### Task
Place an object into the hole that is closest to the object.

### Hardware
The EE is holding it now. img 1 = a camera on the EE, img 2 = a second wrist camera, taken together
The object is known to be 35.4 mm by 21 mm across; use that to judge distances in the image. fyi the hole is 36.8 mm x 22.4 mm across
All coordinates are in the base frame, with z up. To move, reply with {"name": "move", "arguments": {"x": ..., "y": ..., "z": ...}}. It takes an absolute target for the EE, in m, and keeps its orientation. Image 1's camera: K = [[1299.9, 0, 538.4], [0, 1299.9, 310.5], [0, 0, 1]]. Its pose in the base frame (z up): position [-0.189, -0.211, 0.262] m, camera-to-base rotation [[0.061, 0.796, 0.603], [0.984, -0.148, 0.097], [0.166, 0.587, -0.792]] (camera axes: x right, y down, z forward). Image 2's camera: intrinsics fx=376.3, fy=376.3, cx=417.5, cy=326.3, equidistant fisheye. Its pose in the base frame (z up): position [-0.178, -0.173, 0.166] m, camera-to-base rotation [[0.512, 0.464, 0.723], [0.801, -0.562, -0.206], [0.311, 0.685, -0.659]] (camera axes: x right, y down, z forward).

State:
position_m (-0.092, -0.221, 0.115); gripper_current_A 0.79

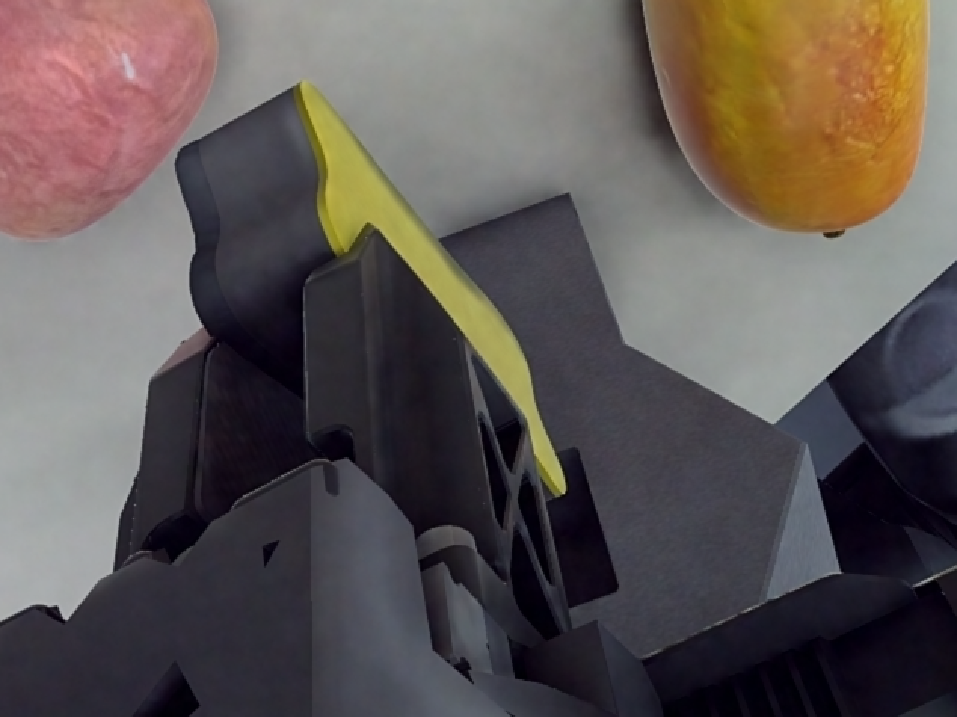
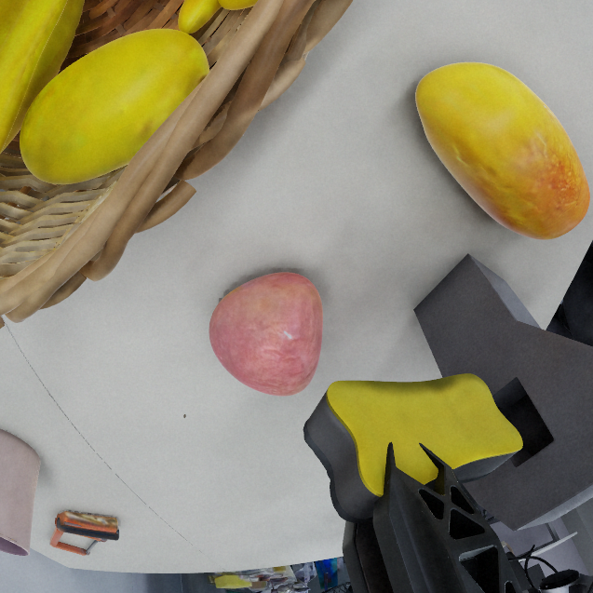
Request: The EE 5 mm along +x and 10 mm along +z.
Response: {"name": "move", "arguments": {"x": -0.087, "y": -0.221, "z": 0.125}}

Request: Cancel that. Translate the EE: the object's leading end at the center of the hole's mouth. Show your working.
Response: Now at (-0.092, -0.221, 0.115)
Move by (0.027, 0.007, -0.005)
x: -0.092 + 0.027 = -0.065
y: -0.221 + 0.007 = -0.214
z: 0.115 - 0.005 = 0.110
=> {"name": "move", "arguments": {"x": -0.065, "y": -0.214, "z": 0.110}}
